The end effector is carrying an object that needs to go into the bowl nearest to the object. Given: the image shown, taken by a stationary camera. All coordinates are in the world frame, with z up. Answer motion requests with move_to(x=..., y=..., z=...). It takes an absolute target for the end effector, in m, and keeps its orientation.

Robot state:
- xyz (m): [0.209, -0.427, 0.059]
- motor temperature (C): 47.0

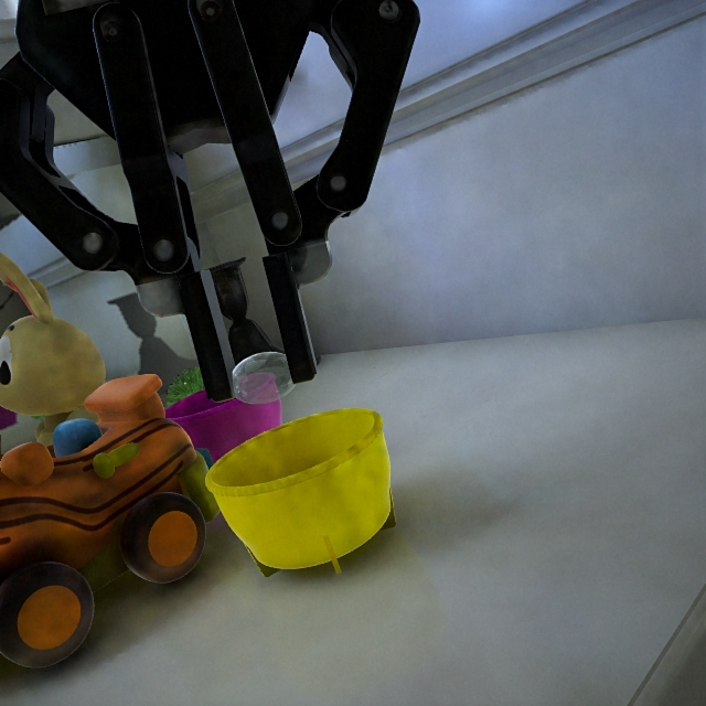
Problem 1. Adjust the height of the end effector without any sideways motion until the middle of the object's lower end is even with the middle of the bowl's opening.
move_to(x=0.209, y=-0.427, z=0.036)
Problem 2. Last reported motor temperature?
47.0 C
